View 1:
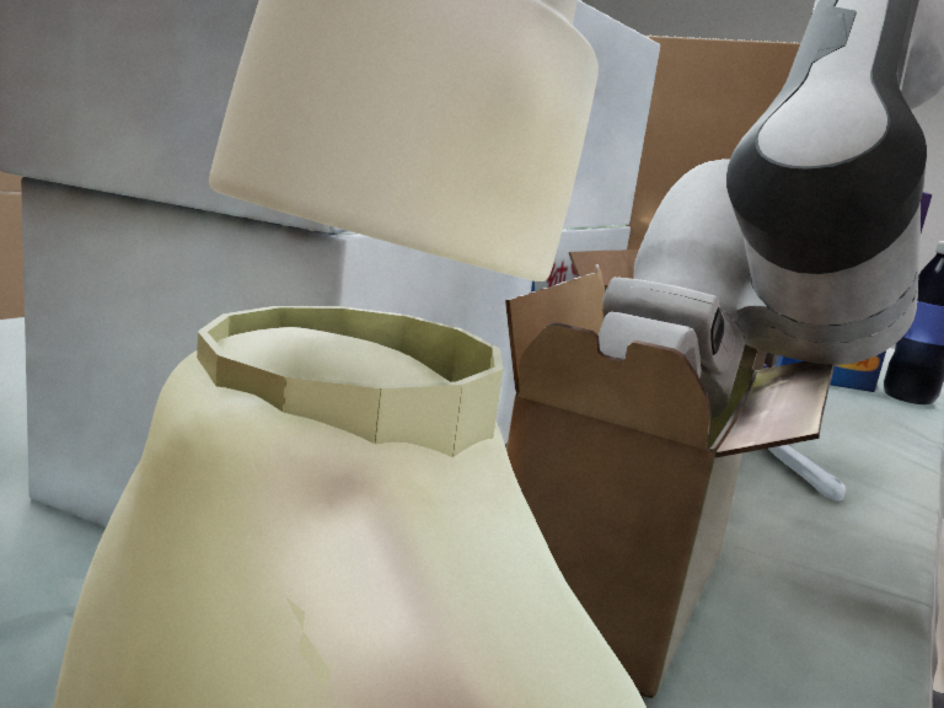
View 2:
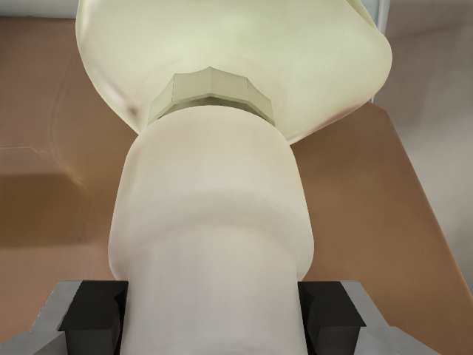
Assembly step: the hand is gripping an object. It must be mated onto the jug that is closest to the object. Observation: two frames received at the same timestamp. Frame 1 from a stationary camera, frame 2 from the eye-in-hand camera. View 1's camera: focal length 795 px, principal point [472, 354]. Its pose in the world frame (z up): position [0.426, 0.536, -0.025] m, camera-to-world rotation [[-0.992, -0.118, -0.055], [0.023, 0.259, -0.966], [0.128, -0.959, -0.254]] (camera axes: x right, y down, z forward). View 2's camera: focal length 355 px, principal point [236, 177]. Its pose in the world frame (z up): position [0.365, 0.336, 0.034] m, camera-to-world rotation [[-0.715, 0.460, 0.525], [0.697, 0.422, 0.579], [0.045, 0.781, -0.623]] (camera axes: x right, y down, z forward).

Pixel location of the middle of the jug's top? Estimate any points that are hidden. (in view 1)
[357, 340]
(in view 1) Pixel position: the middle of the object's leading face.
[382, 238]
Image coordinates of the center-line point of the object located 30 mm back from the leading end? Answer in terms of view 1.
[428, 60]
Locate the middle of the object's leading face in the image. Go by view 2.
[211, 178]
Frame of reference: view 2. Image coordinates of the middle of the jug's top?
[212, 147]
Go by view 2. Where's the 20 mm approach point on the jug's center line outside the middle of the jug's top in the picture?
[212, 189]
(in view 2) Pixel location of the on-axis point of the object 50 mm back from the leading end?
[214, 314]
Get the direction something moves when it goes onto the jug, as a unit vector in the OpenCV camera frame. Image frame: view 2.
[-0.04, -0.78, 0.62]
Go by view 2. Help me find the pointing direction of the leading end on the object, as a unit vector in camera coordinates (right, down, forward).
[-0.06, -0.64, 0.76]
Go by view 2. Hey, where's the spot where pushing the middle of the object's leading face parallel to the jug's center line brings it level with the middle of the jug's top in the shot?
[211, 141]
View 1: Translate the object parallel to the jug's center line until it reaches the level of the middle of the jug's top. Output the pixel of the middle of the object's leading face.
[372, 338]
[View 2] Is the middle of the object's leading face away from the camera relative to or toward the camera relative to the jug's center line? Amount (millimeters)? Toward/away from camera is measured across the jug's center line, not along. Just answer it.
Toward, 3.4 mm
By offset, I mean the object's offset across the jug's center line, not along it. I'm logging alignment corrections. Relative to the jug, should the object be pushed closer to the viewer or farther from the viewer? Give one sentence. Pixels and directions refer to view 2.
It should be pushed farther from the viewer.
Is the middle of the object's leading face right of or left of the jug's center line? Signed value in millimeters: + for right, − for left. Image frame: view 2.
-0.2
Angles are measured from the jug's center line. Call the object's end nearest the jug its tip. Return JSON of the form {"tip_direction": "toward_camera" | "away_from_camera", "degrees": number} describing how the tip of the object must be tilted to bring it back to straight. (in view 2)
{"tip_direction": "toward_camera", "degrees": 11}
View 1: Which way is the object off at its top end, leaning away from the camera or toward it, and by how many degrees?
Away from the camera, 7°
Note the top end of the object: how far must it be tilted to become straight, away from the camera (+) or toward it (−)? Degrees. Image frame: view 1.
-7°
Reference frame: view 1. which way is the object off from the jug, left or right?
right
